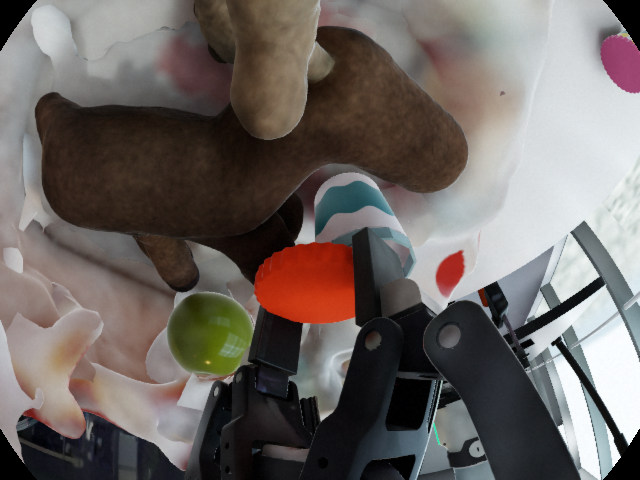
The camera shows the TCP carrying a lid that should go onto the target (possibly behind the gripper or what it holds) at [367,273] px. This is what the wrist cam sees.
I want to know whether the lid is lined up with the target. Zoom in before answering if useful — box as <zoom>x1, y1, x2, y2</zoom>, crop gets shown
<zoom>150, 90, 540, 480</zoom>
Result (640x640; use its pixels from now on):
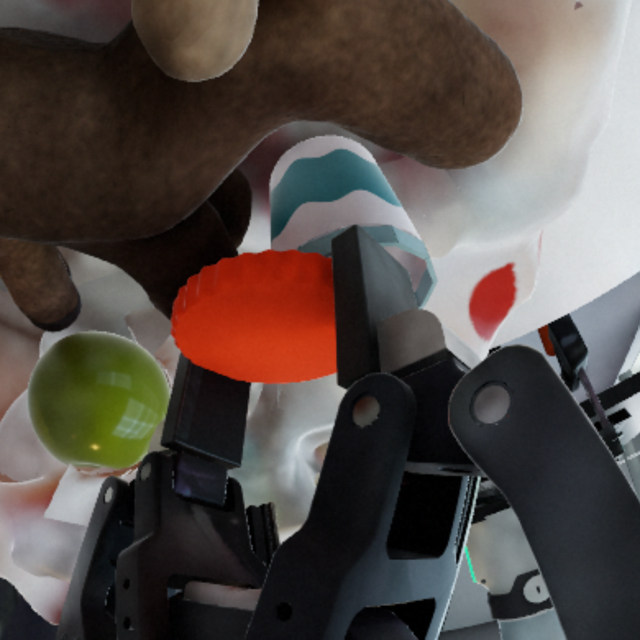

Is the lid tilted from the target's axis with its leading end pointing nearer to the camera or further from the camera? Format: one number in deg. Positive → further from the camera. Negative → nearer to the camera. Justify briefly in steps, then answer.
If it were straight, the lid would be seen about 57° from end-on
It's seen about 58° from end-on
Its tail end leans 58 - 57 = 1° further from the camera, so its leading end points nearer to the camera
Answer: -1

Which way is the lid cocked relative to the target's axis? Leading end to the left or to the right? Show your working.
Leading end at (277, 316)
10 mm back along its center line: (278, 351)
If it were straight, that would be at (281, 350)
The difference has a component of 3.1 px to the left
At about 4.19 px/mm, that's 3.1 / 4.19 = 0.7 mm
Its tail end leans asin(0.7 / 10) = 4° that way, so its leading end points to the right
Answer: right

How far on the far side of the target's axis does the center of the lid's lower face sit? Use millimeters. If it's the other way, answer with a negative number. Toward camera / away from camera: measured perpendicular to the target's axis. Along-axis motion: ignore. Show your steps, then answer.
Leading end at (277, 316), target at (356, 300)
Gap along the axis ≈ 4.4 mm
Pushed straight on, it lands at (275, 301)
Its miss has a component of 14.2 px nearer to the camera
Scale that way ≈ 2.15 px/mm
Offset = 14.2 / 2.15 = 6.6 mm
Answer: -6.6
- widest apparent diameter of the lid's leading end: 206 px
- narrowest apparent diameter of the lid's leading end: 113 px
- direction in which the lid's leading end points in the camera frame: [-0.03, -0.74, 0.67]
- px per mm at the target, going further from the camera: 2.1
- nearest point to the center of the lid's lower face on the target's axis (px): (360, 314)
